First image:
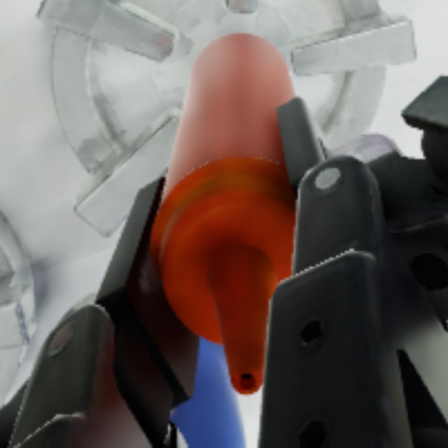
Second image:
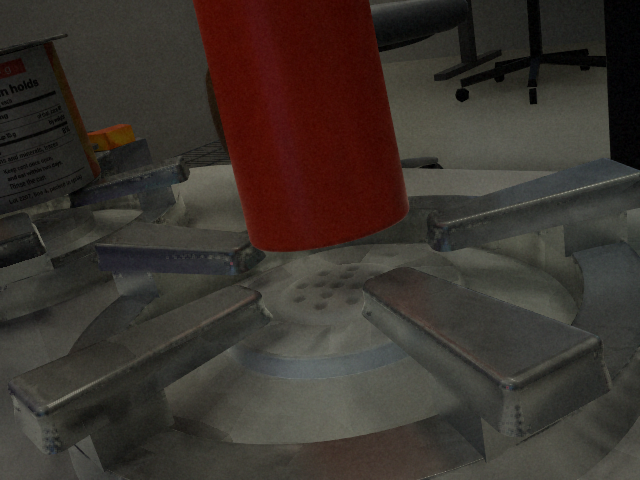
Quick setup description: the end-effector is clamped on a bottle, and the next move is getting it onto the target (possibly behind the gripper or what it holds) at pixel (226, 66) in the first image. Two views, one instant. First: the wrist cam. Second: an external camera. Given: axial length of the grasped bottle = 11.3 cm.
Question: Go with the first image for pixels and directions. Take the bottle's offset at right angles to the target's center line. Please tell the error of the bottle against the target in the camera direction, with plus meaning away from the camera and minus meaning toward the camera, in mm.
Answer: +1.1 mm

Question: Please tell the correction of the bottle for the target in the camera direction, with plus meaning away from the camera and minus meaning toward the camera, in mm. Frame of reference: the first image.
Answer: -1.1 mm

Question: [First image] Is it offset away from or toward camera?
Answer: Away

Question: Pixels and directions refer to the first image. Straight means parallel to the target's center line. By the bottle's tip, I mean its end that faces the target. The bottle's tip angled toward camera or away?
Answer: away

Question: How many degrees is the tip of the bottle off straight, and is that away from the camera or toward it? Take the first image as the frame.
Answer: 3°, away from the camera

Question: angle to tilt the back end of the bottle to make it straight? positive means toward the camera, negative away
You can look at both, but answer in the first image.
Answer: -3°

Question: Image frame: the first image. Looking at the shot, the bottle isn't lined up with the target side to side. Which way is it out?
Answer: Right

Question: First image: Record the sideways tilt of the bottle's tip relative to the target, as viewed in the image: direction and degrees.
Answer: Right, 6°

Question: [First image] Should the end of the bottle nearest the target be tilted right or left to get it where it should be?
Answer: left
